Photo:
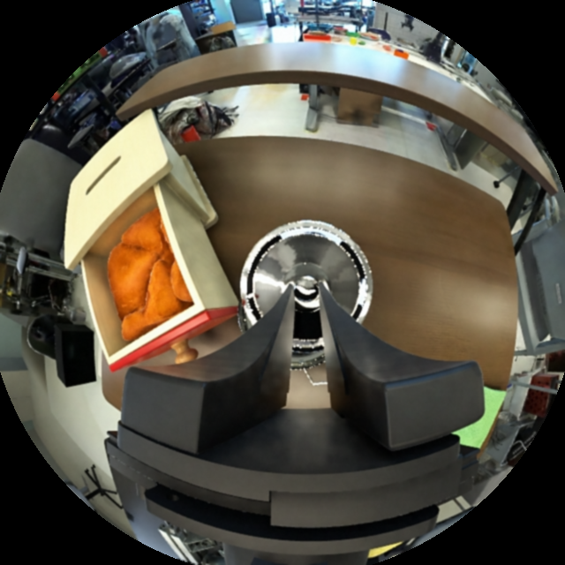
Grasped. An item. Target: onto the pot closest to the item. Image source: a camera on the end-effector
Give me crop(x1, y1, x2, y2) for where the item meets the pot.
crop(100, 80, 400, 380)
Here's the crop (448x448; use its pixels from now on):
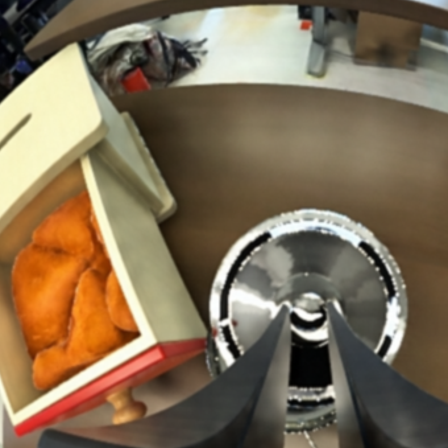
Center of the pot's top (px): (292, 345)
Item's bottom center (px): (308, 311)
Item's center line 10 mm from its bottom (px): (308, 312)
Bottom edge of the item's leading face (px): (309, 393)
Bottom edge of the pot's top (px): (292, 434)
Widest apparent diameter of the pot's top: 175 px
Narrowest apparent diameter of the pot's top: 172 px
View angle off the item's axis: 5°
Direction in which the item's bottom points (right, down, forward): [0.13, -0.05, 0.99]

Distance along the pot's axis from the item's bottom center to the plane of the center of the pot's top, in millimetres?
Hard to tell when looking along the axis: probably 8 to 26 mm. A look from the side would settle it.
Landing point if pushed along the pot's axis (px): (307, 317)

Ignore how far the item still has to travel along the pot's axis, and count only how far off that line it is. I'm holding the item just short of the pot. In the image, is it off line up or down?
up

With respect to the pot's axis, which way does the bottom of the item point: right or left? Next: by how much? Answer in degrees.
Right, 2°

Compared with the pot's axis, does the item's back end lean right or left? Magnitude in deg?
Left, 2°

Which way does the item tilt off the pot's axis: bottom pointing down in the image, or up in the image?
Up

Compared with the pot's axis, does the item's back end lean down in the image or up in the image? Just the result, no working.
Down
